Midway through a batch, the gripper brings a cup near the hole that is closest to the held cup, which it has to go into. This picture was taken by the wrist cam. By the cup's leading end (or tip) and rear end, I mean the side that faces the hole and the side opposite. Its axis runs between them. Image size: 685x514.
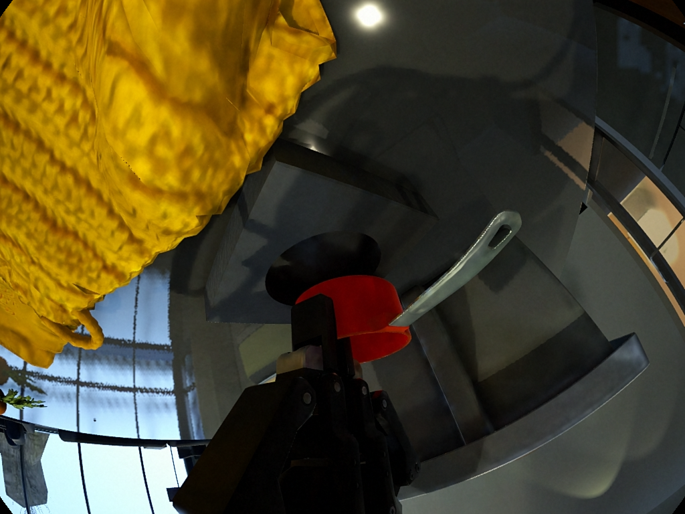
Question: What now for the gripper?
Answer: Tilt the cup's rear end 10 deg right, pivoting on its leading end. Move the cup 5.2 mm left and 22.6 mm closer to the camera. Then guide it straight in.
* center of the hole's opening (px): (325, 274)
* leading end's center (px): (345, 299)
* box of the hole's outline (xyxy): [265, 230, 380, 306]
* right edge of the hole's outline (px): (380, 252)
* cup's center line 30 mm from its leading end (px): (354, 347)
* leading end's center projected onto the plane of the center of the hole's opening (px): (341, 290)
